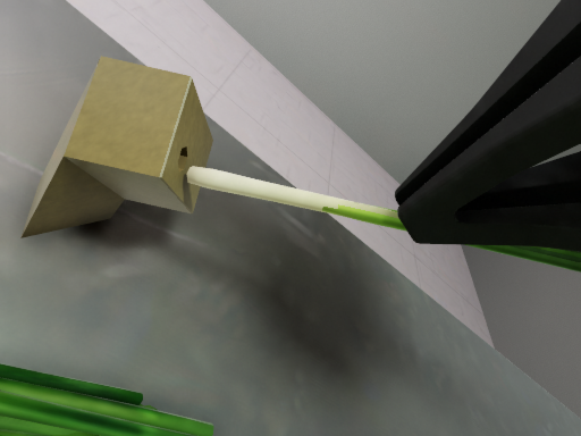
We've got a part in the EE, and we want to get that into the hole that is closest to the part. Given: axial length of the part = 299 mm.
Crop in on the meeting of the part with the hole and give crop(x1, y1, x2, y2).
crop(130, 100, 280, 250)
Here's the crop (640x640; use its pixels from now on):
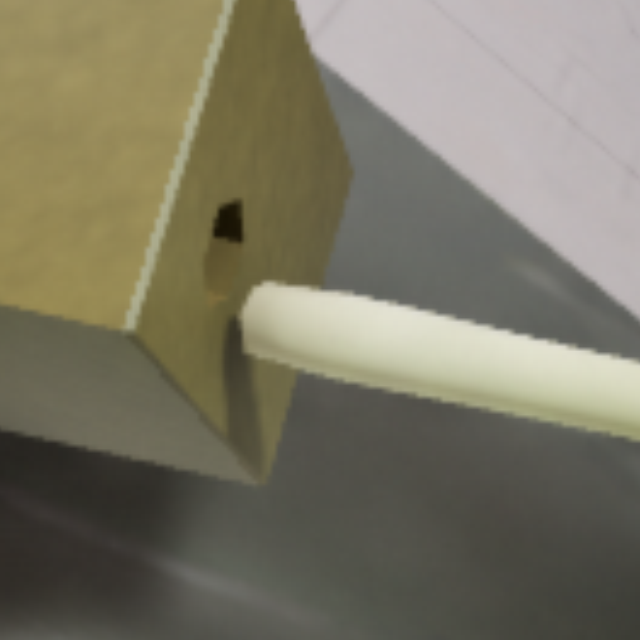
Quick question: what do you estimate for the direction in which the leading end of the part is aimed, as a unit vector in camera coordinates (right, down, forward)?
[-0.98, -0.21, 0.00]
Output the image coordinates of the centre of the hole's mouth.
(224, 253)
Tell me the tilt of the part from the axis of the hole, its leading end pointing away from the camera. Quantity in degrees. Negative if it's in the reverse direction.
1
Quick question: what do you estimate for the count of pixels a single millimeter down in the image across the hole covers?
13.5
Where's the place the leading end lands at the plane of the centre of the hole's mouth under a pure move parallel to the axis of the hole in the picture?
(227, 310)
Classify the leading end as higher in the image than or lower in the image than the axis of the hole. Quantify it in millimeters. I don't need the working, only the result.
lower, 4.2 mm
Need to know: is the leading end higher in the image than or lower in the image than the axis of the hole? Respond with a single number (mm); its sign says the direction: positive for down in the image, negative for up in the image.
4.2
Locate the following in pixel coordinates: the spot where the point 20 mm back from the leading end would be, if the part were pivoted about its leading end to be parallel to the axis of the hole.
(493, 370)
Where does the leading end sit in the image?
(239, 313)
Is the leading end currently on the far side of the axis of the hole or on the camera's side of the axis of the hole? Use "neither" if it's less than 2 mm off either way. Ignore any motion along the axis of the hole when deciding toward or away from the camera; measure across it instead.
far side
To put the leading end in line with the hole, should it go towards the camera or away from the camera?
towards
